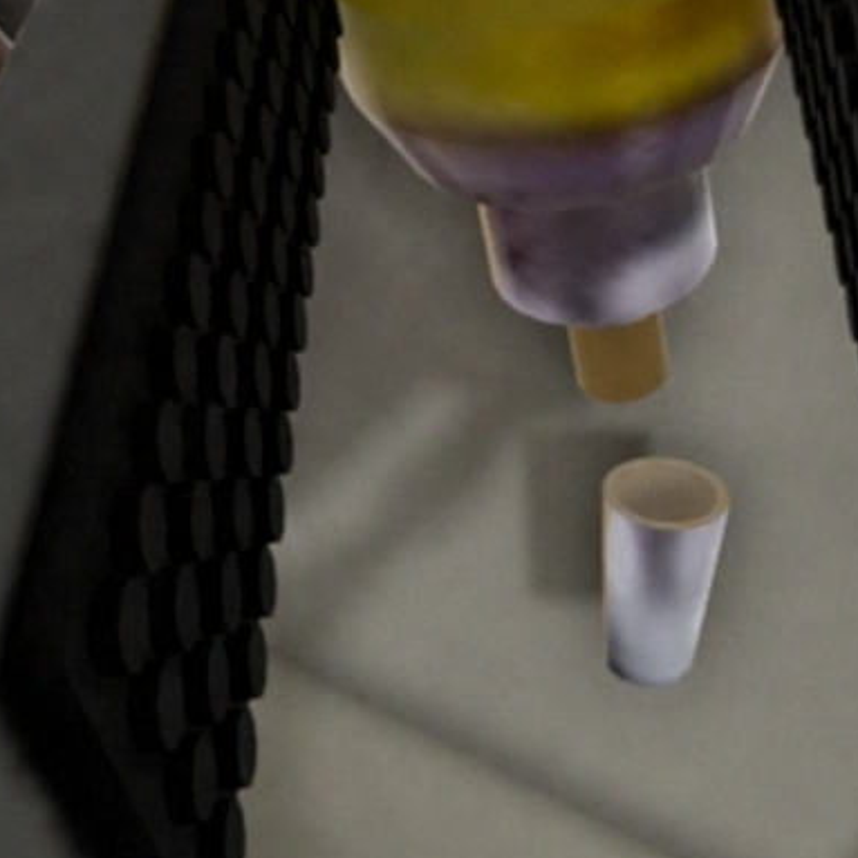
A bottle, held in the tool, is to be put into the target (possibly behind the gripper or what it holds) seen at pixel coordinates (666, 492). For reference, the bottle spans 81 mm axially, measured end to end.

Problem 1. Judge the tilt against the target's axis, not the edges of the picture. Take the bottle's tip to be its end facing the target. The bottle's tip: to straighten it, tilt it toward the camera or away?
Toward, by 12°.

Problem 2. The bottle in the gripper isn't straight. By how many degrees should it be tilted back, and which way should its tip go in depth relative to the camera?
12°, tip toward the camera

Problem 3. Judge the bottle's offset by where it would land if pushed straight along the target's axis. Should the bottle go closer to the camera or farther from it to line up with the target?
Farther

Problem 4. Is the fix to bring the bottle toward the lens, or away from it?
Away from the lens, 2 mm.

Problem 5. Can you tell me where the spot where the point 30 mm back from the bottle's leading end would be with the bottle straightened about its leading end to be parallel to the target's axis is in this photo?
(659, 16)

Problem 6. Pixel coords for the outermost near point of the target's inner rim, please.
(663, 522)

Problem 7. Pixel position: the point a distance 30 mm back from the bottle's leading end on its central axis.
(570, 48)

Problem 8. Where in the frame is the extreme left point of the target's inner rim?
(614, 486)

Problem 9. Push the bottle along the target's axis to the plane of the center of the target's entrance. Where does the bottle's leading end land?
(610, 502)

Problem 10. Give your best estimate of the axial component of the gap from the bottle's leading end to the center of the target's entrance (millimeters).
12 mm

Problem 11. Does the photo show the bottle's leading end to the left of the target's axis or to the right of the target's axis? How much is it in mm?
Left, 5 mm

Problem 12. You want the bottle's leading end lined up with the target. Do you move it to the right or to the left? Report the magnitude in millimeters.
Right, 5 mm

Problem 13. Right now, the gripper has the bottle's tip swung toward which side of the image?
Right

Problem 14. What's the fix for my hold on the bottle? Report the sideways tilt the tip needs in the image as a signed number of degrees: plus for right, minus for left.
-12°

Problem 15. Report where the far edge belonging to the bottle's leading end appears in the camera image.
(625, 342)

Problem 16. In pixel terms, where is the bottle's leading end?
(623, 372)
